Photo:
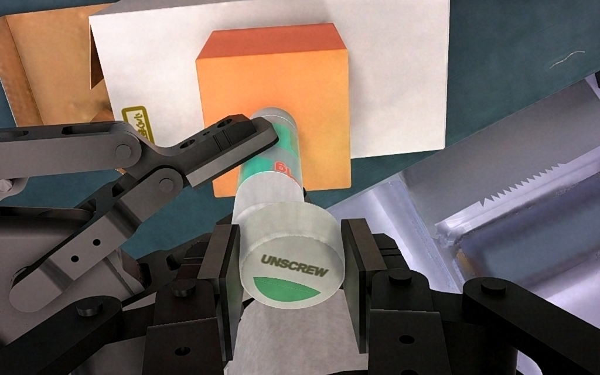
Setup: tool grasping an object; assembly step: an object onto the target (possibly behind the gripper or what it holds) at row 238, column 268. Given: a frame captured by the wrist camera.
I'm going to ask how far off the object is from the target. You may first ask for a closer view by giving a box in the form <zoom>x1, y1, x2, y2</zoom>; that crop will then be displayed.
<zoom>190, 130, 400, 340</zoom>
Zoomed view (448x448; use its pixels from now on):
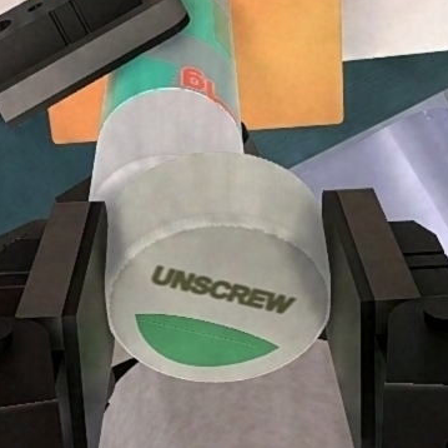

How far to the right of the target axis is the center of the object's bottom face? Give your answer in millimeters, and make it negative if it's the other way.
7

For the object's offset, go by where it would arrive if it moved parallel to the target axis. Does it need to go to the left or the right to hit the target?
left

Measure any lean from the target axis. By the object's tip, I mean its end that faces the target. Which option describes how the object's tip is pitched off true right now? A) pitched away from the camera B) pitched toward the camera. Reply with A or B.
B

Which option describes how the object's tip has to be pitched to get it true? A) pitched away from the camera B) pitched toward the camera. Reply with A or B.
A

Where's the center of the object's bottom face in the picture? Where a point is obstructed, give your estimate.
[215, 237]

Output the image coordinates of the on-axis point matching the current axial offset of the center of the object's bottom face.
[167, 250]

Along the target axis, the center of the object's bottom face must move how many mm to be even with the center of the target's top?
5 mm

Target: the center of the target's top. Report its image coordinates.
[168, 231]

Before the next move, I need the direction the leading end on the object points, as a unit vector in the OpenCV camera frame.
[-0.04, -0.60, 0.80]

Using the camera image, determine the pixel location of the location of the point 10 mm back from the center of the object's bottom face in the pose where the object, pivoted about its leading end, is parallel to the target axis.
[217, 277]

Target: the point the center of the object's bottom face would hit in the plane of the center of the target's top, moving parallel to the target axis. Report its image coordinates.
[215, 219]

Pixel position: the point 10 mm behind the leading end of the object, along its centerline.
[218, 287]

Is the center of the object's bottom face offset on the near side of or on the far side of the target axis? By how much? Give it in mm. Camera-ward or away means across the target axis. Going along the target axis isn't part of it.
Near side, 2 mm

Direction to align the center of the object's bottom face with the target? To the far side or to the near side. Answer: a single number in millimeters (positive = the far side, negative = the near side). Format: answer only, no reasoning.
2
